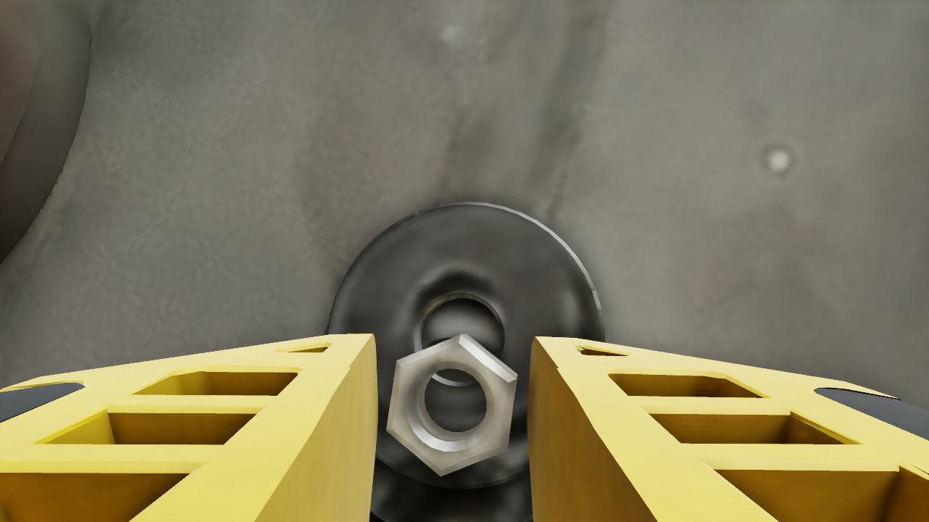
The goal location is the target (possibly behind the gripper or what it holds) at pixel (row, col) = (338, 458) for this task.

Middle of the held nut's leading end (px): (457, 398)
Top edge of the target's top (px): (458, 200)
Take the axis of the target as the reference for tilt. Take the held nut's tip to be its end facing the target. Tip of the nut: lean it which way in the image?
Right
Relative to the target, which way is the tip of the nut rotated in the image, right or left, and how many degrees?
Left, 6 degrees
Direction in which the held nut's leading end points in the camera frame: [0.11, 0.09, 0.99]
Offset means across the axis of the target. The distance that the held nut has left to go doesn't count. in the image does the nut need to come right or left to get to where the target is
left
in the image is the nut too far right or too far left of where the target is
too far right
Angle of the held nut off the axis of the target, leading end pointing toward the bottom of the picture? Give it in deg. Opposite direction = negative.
-6
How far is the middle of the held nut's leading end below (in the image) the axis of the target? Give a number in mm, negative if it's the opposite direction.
8.7
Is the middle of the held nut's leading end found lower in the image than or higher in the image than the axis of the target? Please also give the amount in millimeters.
8.7 mm lower
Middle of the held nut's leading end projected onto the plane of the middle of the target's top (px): (470, 397)
